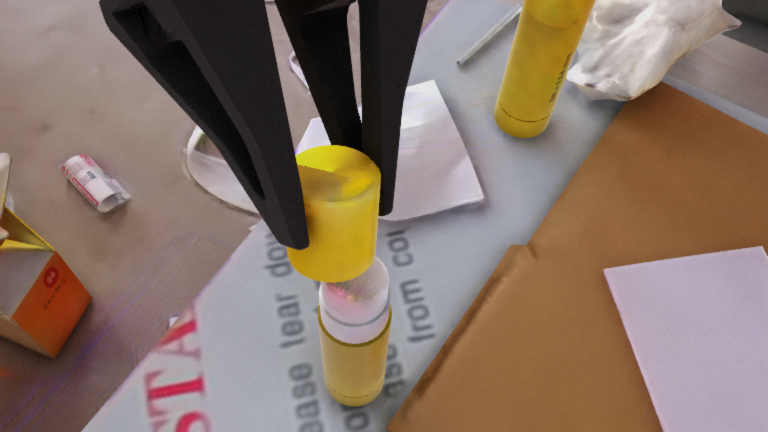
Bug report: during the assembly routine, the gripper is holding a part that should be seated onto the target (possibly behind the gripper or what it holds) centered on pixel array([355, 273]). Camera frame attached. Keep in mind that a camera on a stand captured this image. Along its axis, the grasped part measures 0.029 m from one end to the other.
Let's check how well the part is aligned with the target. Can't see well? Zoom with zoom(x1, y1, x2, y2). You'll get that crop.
zoom(210, 100, 430, 320)
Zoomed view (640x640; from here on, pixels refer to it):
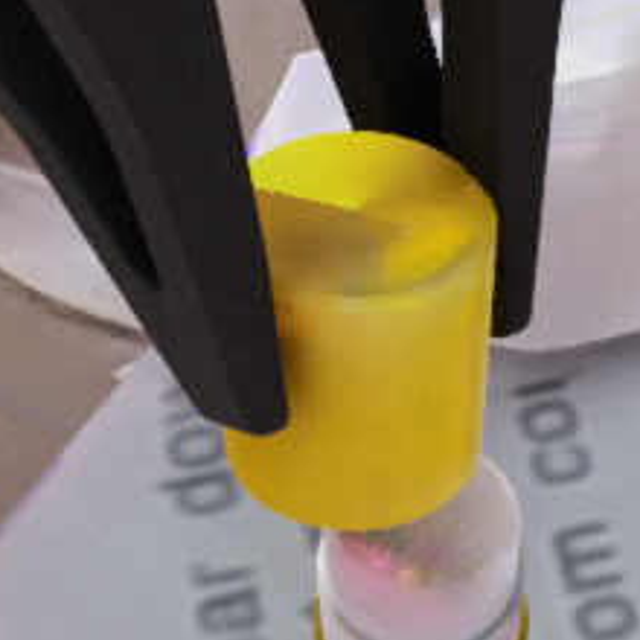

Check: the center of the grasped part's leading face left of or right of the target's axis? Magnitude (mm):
7 mm left

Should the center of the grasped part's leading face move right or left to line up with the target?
Right

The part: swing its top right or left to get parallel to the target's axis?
Left

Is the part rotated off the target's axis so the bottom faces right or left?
Left

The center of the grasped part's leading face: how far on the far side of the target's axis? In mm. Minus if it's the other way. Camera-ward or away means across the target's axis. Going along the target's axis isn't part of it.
4

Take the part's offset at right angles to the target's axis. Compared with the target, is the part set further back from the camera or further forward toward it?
Further back

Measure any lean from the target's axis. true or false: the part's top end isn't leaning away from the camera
false

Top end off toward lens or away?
away

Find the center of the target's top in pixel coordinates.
[422, 503]

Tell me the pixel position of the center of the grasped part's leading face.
[353, 435]

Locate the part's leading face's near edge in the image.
[354, 531]

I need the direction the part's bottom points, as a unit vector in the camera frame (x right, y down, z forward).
[-0.06, 0.74, 0.68]

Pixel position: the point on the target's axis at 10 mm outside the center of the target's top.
[423, 457]

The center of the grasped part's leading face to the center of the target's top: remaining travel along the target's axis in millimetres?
7 mm

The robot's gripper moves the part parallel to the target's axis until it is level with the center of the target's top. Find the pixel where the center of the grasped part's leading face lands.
[355, 468]
